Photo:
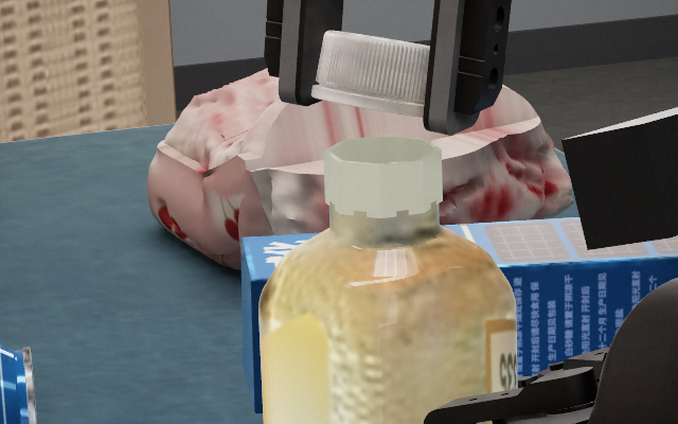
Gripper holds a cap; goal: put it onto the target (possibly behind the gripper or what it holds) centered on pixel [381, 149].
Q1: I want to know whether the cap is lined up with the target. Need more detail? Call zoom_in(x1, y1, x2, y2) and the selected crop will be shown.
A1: zoom_in(260, 10, 490, 240)
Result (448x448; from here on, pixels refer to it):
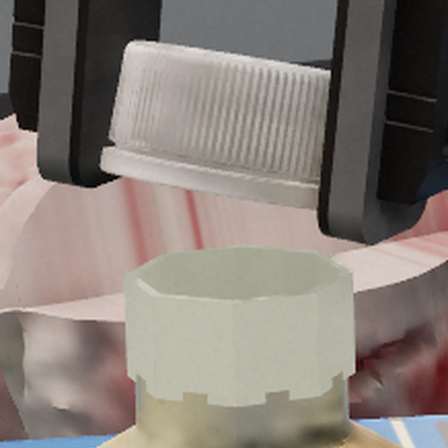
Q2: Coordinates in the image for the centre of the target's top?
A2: [236, 272]
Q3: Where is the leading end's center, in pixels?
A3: [233, 191]
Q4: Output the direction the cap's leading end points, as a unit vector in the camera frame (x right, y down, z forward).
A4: [-0.16, 0.98, 0.09]
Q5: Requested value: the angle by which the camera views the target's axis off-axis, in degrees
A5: 75 degrees
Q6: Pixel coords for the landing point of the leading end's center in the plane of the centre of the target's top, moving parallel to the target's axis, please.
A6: [236, 273]
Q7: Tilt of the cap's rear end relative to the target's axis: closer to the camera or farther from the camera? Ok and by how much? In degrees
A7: Farther, 11 degrees
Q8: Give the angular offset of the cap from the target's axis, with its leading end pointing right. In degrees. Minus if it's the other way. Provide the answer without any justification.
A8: -12
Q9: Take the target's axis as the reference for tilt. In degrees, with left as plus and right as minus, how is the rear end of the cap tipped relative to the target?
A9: -12°
